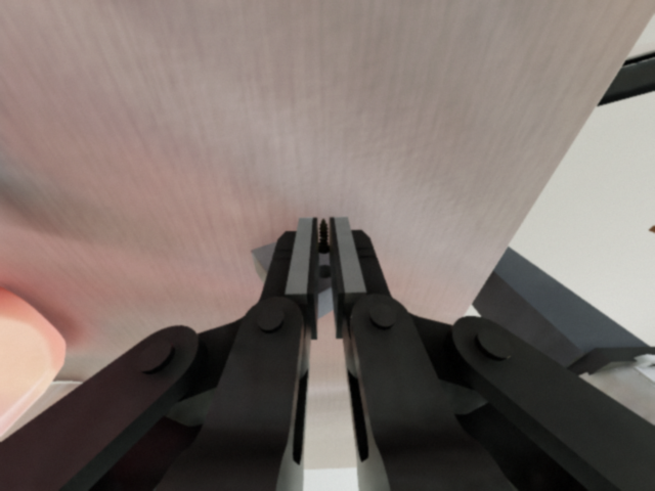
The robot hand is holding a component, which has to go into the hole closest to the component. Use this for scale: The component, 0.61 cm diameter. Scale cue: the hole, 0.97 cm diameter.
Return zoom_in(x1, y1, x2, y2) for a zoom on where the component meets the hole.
zoom_in(250, 200, 370, 320)
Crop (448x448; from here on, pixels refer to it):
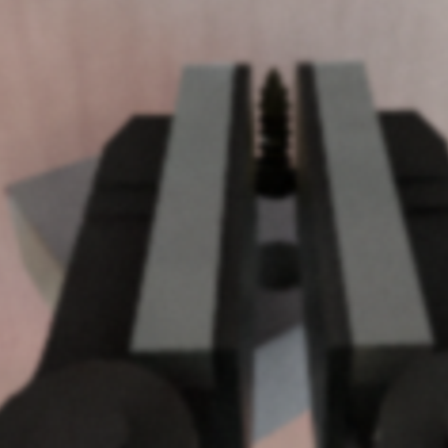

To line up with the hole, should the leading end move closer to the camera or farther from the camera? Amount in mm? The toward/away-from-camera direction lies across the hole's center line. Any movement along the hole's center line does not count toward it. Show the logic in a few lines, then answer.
Leading end at [275, 189], hole at [277, 265]
Gap along the axis ≈ 15.9 mm
Pushed straight in, it lands at [276, 294]
Its miss has a component of 28.9 px closer to the camera
Scale that way ≈ 5.36 px/mm
Offset = 28.9 / 5.36 = 5.4 mm
Answer: farther, 5.4 mm

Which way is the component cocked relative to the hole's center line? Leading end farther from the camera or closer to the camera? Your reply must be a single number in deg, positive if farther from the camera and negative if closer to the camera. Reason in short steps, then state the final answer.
Leading end at [275, 189]
10 mm back along its center line: [274, 109]
If it were straight, that would be at [275, 111]
The difference has a component of 2.5 px farther from the camera
At about 4.68 px/mm, that's 2.5 / 4.68 = 0.5 mm
Its rear end leans asin(0.5 / 10) = 3° that way, so its leading end points closer to the camera
Answer: -3

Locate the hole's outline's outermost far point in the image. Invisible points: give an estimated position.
[277, 241]

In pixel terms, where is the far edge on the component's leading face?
[275, 175]

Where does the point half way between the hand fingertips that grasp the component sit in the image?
[276, 177]

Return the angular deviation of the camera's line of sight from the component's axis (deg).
58 degrees

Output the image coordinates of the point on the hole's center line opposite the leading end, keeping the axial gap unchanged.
[277, 163]
